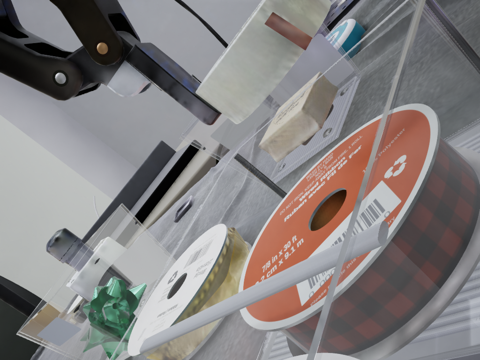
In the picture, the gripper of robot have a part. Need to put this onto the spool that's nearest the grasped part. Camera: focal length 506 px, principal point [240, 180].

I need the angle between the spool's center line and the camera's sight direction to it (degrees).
69
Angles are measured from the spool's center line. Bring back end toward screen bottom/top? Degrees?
Toward screen top, 3°
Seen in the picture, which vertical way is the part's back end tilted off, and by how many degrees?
Down, 3°
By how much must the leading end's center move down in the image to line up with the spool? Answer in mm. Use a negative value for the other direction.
29
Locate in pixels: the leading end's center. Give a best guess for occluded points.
[282, 63]
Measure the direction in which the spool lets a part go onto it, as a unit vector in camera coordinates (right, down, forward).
[0.76, 0.62, 0.20]
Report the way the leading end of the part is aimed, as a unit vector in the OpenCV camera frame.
[0.79, 0.58, 0.19]
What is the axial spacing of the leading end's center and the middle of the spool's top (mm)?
46
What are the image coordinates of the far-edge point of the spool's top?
[302, 176]
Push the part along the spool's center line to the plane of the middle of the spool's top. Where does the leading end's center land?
[374, 145]
